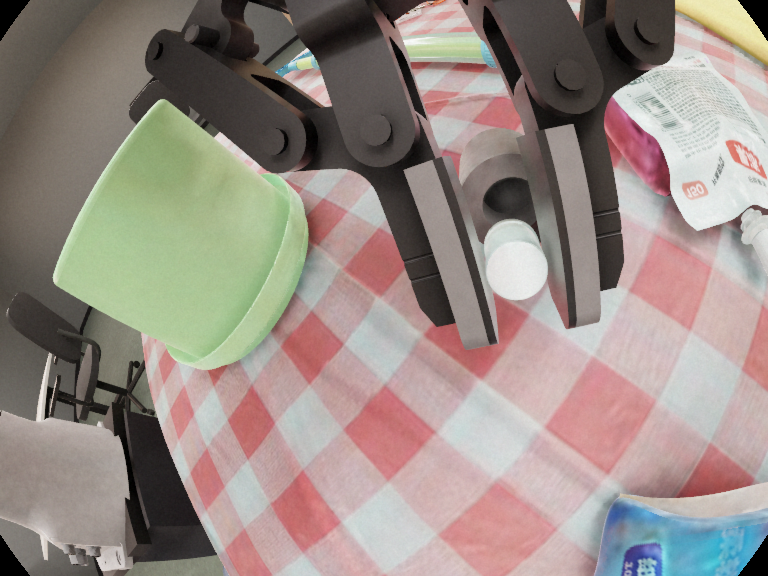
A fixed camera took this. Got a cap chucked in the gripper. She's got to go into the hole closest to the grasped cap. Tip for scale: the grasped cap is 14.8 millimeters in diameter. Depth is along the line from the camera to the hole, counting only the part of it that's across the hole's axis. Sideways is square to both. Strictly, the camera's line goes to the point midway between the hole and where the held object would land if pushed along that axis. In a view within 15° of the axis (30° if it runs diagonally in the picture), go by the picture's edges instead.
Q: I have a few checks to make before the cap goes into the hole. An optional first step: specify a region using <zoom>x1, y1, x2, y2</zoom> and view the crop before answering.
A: <zoom>410, 140, 620, 350</zoom>
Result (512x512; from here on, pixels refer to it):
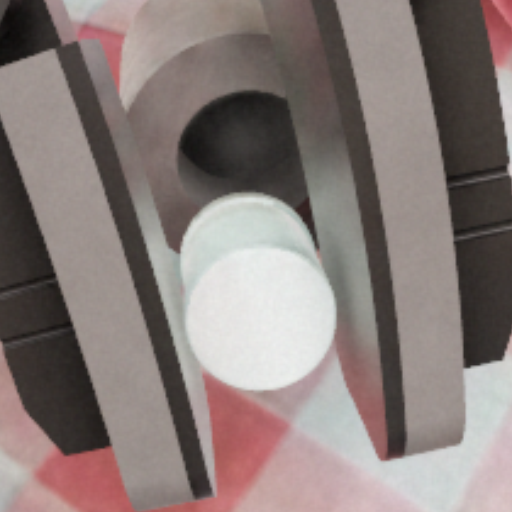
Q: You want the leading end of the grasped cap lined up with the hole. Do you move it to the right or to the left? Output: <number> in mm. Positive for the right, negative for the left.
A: 2.8
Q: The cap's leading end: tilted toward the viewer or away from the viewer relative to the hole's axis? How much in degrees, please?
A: 16° away
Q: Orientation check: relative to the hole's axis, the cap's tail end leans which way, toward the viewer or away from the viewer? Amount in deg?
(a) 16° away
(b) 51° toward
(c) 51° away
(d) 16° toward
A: d
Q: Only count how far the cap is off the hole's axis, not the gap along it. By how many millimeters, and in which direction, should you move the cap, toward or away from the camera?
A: 9.4 mm toward the camera
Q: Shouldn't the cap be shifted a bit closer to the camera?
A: Yes
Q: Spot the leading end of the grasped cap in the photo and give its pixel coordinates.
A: (247, 258)
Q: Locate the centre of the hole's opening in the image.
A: (249, 160)
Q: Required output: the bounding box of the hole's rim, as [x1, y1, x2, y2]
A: [176, 90, 321, 225]
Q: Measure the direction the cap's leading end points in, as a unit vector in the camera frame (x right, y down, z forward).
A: [0.31, -0.41, 0.86]
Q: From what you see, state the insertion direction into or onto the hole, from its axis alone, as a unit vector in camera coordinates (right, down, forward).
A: [0.22, -0.64, 0.74]
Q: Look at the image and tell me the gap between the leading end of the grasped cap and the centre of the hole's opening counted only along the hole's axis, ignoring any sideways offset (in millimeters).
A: 4.0
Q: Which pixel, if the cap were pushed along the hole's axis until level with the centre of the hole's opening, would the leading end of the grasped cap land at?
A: (243, 239)
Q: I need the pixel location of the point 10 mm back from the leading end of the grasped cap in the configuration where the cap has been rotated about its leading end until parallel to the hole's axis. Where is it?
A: (257, 312)
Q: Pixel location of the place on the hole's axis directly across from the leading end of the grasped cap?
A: (254, 177)
